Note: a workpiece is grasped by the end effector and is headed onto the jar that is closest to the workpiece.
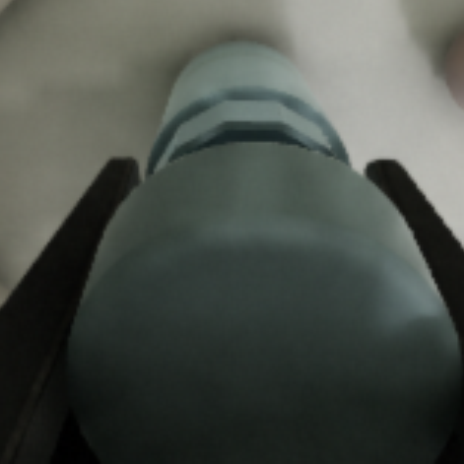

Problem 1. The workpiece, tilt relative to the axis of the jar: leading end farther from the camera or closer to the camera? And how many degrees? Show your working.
If it were straight, the workpiece would be seen about 32° from end-on
It's seen about 41° from end-on
Its back end leans 41 - 32 = 9° farther from the camera, so its leading end points closer to the camera
=> closer, 9°
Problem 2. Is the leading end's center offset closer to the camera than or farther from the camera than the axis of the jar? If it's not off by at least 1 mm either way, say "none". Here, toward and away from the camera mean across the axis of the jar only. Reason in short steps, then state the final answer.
Leading end at (256, 281), jar at (252, 225)
Gap along the axis ≈ 19.2 mm
Pushed straight on, it lands at (249, 213)
Its miss has a component of 13.0 px closer to the camera
Scale that way ≈ 5.85 px/mm
Offset = 13.0 / 5.85 = 2.2 mm
=> closer
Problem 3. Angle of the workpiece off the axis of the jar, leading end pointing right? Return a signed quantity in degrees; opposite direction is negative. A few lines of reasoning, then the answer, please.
Leading end at (256, 281)
10 mm back along its center line: (259, 346)
If it were straight, that would be at (261, 333)
The difference has a component of 3.1 px left
At about 8.78 px/mm, that's 3.1 / 8.78 = 0.4 mm
Its back end leans asin(0.4 / 10) = 2° that way, so its leading end points right
=> 2
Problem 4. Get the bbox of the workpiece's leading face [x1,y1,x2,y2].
[98, 136, 418, 407]
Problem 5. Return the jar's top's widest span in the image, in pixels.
216 px
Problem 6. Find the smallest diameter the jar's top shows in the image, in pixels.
206 px
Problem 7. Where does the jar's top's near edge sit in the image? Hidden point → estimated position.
(241, 119)
